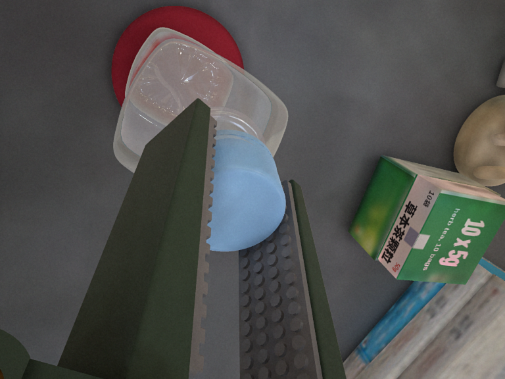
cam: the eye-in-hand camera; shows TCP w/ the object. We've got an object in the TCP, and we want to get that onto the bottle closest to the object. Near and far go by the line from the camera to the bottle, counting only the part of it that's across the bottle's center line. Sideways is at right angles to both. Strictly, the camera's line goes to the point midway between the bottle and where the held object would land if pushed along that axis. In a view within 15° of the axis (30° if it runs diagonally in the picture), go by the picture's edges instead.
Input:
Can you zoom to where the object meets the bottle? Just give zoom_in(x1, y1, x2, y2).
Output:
zoom_in(90, 40, 280, 230)
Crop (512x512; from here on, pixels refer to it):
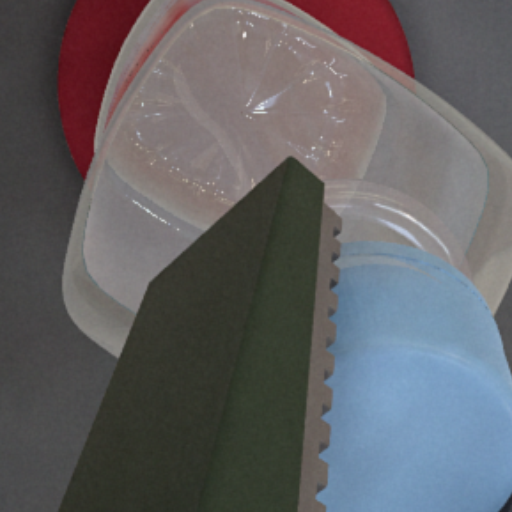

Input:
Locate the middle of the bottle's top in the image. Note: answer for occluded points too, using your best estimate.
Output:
[342, 320]

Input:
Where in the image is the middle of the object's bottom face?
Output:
[362, 360]

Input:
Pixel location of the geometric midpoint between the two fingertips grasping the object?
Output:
[370, 359]

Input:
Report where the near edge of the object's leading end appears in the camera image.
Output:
[305, 250]

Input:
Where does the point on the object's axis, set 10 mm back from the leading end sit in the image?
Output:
[371, 414]

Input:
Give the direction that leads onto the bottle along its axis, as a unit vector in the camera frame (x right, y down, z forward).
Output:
[-0.25, -0.42, 0.87]

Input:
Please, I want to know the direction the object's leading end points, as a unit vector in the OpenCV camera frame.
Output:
[-0.15, -0.61, 0.78]

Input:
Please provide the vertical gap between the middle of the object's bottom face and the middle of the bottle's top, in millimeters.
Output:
7.3

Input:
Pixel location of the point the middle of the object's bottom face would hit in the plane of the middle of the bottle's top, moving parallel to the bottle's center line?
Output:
[351, 337]

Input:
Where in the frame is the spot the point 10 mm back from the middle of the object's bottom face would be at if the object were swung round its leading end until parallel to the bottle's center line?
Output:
[380, 397]

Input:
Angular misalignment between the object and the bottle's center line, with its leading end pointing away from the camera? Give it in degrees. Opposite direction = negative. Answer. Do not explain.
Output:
-9

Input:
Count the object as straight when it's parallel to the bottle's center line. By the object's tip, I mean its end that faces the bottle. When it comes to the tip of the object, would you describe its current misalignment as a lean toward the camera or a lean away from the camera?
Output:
Toward

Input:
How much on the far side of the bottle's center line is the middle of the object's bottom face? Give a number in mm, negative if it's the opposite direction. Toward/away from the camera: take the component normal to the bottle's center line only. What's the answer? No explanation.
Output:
+2.5

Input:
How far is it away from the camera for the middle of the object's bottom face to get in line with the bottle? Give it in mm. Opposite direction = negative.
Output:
-2.5

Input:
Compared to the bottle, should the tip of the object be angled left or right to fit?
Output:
Left.

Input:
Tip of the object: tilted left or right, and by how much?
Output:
Right by 10°
